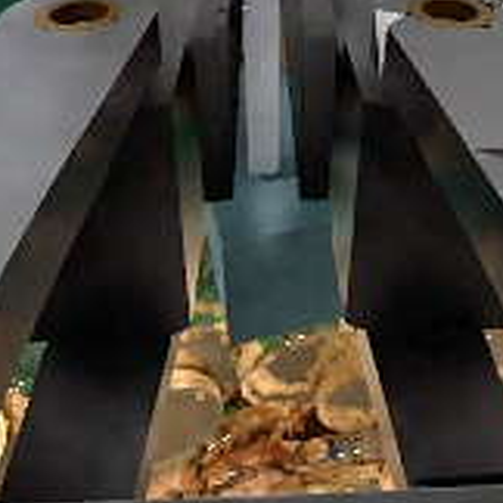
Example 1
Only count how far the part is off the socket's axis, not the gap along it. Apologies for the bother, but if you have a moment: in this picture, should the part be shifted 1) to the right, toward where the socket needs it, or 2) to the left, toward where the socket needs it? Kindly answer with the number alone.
1
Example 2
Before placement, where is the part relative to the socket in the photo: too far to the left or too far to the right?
It's too far to the left.
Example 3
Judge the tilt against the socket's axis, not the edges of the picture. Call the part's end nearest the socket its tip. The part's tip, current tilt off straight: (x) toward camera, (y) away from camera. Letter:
x
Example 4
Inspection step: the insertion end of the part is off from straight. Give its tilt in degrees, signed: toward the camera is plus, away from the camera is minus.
4°
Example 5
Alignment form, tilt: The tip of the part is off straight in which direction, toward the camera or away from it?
The tip is off straight by 4° toward the camera.
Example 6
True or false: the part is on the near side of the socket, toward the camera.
True
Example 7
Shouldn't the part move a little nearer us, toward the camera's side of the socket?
No
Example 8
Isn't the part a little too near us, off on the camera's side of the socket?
Yes
